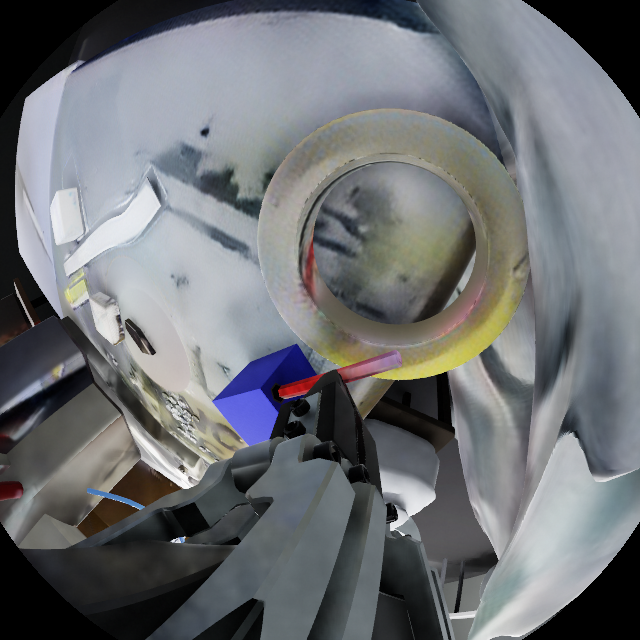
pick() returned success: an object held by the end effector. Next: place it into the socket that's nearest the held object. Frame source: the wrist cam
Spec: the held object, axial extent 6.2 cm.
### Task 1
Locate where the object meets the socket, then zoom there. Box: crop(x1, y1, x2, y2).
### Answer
crop(250, 360, 350, 460)
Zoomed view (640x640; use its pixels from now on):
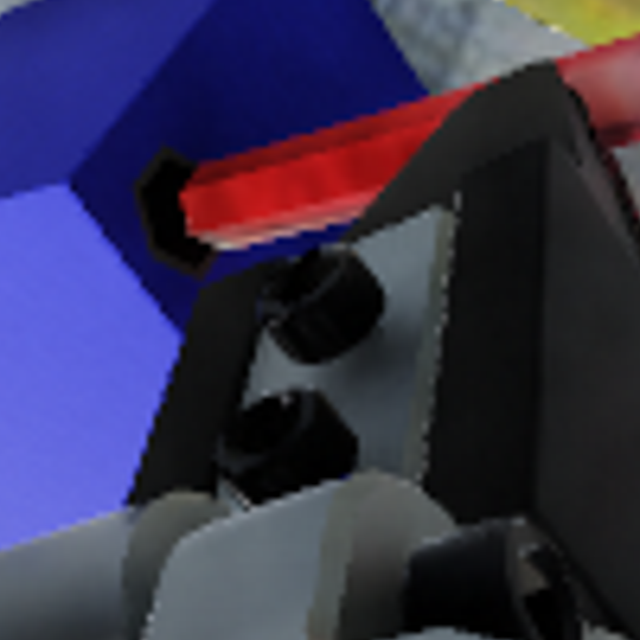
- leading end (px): (205, 209)
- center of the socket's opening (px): (182, 212)
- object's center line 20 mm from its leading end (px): (405, 155)
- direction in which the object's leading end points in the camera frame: [-0.80, 0.35, 0.48]

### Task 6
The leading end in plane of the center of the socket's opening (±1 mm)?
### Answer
yes
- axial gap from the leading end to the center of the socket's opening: 0.3 mm
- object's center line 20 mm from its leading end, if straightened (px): (405, 156)
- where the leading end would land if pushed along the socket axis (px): (203, 209)

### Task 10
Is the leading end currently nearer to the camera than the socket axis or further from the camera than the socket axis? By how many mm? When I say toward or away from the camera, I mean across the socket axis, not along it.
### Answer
2.4 mm further

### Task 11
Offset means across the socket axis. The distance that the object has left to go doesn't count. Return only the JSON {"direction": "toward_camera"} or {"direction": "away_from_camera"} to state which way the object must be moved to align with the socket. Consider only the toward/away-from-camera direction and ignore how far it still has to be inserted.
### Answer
{"direction": "toward_camera"}
